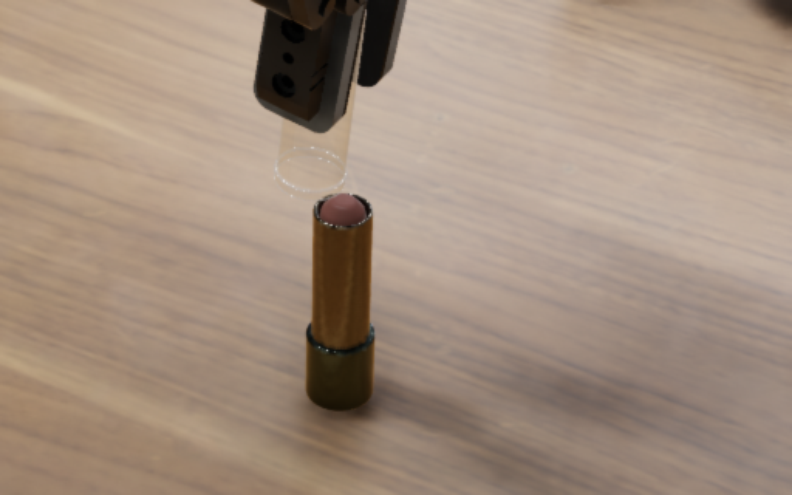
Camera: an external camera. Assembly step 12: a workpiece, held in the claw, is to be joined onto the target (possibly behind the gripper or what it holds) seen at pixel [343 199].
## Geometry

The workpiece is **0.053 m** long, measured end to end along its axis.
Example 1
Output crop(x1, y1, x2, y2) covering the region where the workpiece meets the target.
crop(230, 110, 410, 290)
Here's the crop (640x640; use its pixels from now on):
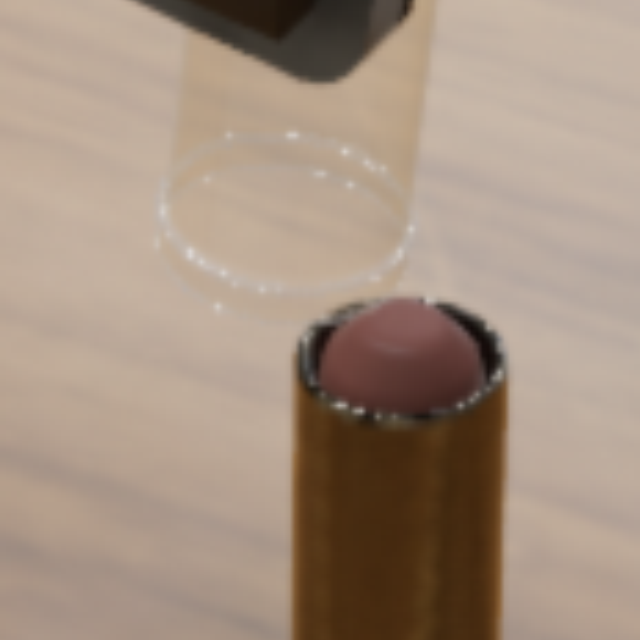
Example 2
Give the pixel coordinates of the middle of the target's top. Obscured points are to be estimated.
[402, 321]
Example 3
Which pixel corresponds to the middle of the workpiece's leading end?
[282, 246]
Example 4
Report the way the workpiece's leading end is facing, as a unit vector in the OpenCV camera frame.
[-0.11, 0.77, 0.63]
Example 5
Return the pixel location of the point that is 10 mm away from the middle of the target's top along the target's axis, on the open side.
[405, 204]
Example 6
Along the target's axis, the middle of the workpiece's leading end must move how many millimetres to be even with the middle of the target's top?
3 mm
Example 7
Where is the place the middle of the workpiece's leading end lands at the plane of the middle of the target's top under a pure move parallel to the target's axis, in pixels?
[282, 281]
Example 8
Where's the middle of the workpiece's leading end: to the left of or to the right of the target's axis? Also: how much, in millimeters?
left, 8 mm
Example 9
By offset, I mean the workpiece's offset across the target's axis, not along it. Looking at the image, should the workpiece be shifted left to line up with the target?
No
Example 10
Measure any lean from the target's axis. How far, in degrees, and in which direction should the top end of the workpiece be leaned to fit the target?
4.9° to the left
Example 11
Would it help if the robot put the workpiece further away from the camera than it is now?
No
